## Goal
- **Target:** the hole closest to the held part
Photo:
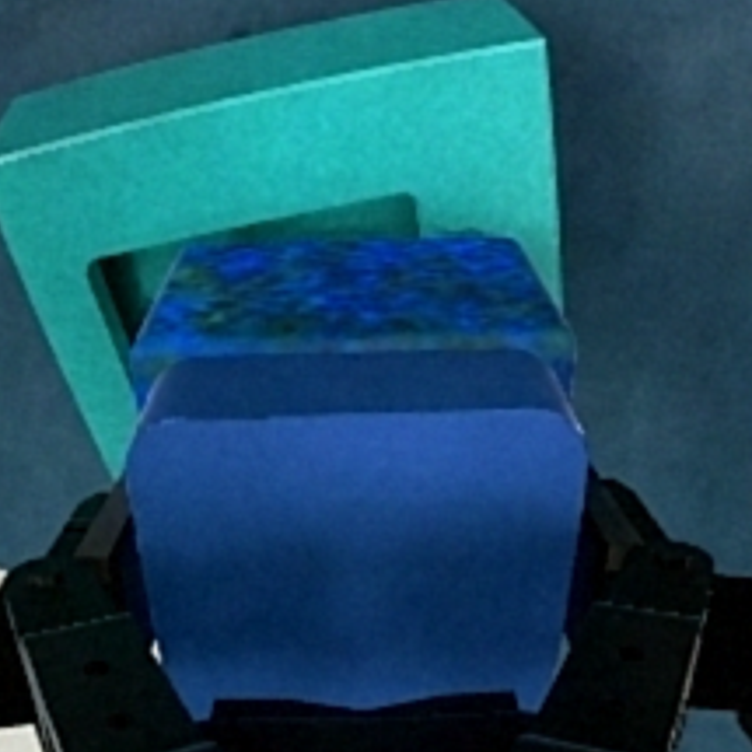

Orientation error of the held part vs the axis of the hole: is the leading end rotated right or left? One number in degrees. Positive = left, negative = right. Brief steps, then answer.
Leading end at [353, 395]
50 mm back along its center line: [357, 554]
If it were straight, that would be at [387, 598]
The difference has a component of 25.1 px left
At about 6.58 px/mm, that's 25.1 / 6.58 = 3.8 mm
Its tail end leans asin(3.8 / 50) = 4° that way, so its leading end points right
Answer: -4

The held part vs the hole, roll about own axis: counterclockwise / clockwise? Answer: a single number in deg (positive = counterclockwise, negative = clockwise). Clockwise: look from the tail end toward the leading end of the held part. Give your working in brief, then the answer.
Across its leading end, its midline runs from [191, 399] to [515, 391]
Matched to the hole, that would run from [195, 421] to [514, 368]
So it's rolled about 9° clockwise
Answer: -9

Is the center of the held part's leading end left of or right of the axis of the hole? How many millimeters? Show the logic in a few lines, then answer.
Leading end at [353, 395], hole at [283, 360]
Gap along the axis ≈ 11.3 mm
Pushed straight in, it lands at [347, 361]
Its miss has a component of 63.5 px right
Scale that way ≈ 4.85 px/mm
Offset = 63.5 / 4.85 = 13.1 mm
Answer: right, 13.1 mm

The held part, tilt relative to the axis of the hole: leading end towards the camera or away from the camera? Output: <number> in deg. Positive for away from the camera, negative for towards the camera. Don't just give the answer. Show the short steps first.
If it were straight, the held part would be seen about 40° from end-on
It's seen about 28° from end-on
Its tail end leans 40 - 28 = 12° towards the camera, so its leading end points away from the camera
Answer: 12

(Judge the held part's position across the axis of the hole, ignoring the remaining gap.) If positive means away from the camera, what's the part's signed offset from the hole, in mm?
+2.1 mm

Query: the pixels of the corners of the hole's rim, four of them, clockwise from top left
[80, 262], [418, 189], [453, 442], [177, 495]

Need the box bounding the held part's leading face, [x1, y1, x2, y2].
[174, 236, 523, 529]

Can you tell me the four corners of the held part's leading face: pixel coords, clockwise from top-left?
[174, 245], [523, 236], [504, 522], [206, 529]

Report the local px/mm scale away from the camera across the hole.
3.9

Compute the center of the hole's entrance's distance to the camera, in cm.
18.3 cm

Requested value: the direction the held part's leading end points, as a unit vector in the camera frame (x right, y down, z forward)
[0.02, -0.41, 0.91]

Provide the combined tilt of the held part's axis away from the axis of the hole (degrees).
13°
